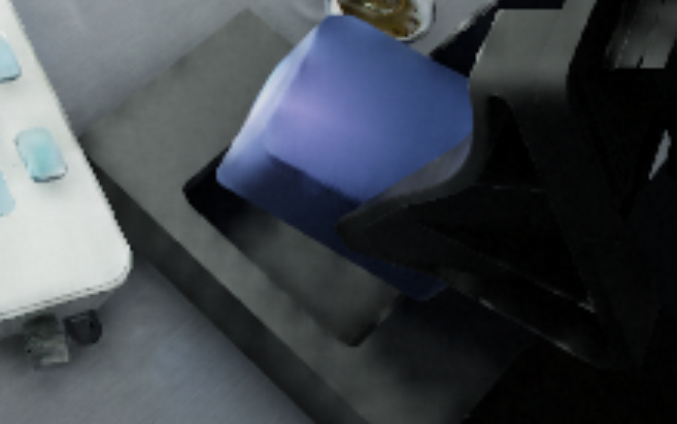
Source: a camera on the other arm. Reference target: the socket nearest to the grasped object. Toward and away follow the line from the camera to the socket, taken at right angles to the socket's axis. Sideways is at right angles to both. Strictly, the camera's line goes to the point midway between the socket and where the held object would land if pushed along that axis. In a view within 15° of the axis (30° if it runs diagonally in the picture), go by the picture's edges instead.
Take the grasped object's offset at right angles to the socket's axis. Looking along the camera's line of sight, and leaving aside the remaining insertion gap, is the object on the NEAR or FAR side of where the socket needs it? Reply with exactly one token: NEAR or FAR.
FAR
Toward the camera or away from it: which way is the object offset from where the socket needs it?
Away
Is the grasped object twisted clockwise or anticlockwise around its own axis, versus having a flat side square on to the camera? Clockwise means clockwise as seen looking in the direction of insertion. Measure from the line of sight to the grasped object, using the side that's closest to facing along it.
Anticlockwise
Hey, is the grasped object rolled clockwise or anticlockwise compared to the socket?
Anticlockwise
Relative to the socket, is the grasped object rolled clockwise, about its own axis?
No
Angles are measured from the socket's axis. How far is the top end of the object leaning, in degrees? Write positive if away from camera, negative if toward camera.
-5°
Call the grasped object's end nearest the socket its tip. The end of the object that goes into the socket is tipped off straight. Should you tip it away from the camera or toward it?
toward
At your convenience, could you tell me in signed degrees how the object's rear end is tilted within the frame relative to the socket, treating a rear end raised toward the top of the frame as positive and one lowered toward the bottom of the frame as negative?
-4°
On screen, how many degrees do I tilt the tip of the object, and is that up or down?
4°, down
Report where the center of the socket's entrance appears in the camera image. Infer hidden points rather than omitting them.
(312, 219)
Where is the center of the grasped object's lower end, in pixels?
(347, 175)
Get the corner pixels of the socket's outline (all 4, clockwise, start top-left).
(174, 190), (279, 102), (452, 248), (351, 354)
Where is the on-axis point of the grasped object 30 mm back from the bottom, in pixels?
(394, 137)
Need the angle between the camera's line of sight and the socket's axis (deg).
37 degrees
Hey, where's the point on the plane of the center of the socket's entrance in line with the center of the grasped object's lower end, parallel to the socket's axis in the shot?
(316, 206)
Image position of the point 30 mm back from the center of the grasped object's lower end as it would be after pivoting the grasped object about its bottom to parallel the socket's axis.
(394, 129)
